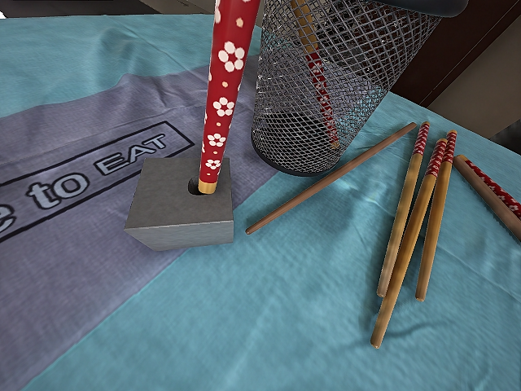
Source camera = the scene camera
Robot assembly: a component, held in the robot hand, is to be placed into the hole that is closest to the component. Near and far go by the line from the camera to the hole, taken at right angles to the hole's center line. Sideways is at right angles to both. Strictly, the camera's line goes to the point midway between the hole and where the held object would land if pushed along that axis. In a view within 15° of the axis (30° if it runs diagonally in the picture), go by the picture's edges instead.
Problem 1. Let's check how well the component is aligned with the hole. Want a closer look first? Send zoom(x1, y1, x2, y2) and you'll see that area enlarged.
zoom(150, 130, 250, 230)
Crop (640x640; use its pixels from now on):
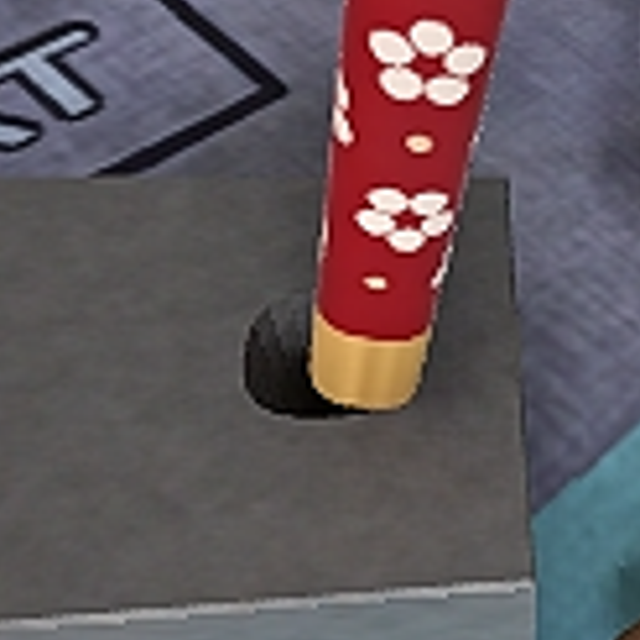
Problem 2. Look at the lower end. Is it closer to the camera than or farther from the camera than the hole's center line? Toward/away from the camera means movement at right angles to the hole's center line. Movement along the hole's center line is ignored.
Closer
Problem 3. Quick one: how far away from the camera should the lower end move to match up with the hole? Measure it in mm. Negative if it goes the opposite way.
3
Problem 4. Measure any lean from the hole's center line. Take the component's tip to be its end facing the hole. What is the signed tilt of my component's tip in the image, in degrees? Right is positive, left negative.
-11.7°
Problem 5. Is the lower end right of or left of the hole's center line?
Right
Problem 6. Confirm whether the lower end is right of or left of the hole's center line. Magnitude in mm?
Right, 2 mm
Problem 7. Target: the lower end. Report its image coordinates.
(364, 372)
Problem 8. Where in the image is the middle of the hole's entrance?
(326, 352)
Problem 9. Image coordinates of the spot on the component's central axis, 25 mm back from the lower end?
(407, 111)
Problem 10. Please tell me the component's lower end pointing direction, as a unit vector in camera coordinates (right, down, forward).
[-0.35, 0.53, 0.77]
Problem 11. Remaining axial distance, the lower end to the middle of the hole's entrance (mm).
1 mm
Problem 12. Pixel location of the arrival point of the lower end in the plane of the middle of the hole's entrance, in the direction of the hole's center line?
(367, 383)
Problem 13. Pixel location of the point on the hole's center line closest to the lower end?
(323, 341)
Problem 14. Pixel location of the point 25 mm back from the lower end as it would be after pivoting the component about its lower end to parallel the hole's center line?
(306, 101)
